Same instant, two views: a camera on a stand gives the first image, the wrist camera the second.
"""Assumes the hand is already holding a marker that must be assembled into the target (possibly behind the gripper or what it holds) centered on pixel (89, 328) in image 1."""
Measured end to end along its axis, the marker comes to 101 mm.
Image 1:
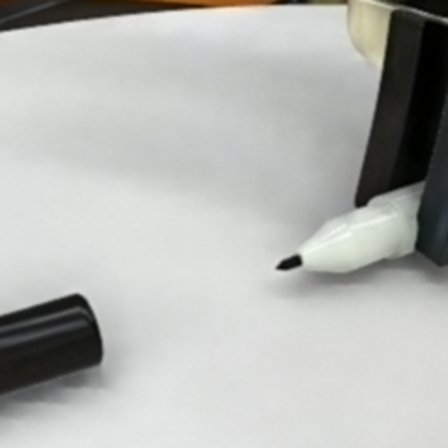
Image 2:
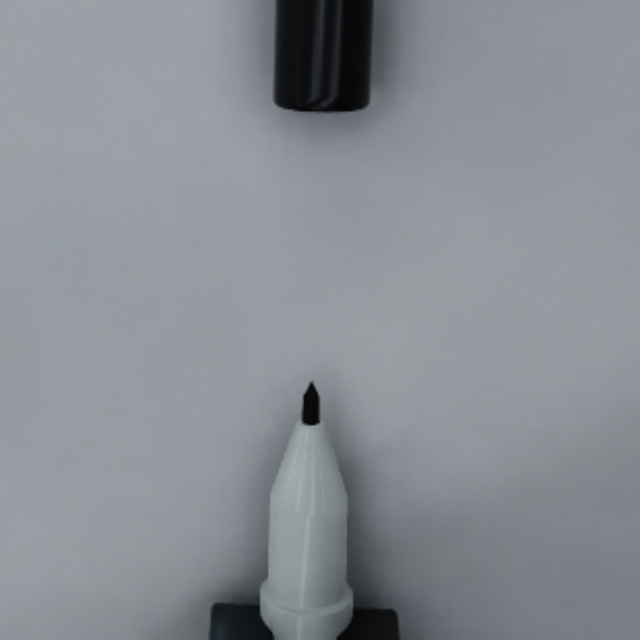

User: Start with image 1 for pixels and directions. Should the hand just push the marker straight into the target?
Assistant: Yes. It's lined up and straight, so guide it straight in.
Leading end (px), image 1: (274, 269)
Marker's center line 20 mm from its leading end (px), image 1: (363, 236)
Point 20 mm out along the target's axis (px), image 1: (217, 287)
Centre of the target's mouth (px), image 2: (321, 104)
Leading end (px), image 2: (311, 379)
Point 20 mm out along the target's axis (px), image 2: (315, 289)
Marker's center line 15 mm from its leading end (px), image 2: (308, 505)
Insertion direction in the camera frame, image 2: [0.00, -0.97, -0.25]
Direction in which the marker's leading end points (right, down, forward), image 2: [-0.01, -0.97, -0.24]
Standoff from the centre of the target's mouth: 0.0304 m
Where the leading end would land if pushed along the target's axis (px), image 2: (319, 104)
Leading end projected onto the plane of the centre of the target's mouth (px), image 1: (89, 330)

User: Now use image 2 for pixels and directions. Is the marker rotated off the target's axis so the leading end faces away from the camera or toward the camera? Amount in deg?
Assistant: Away, 0.4°
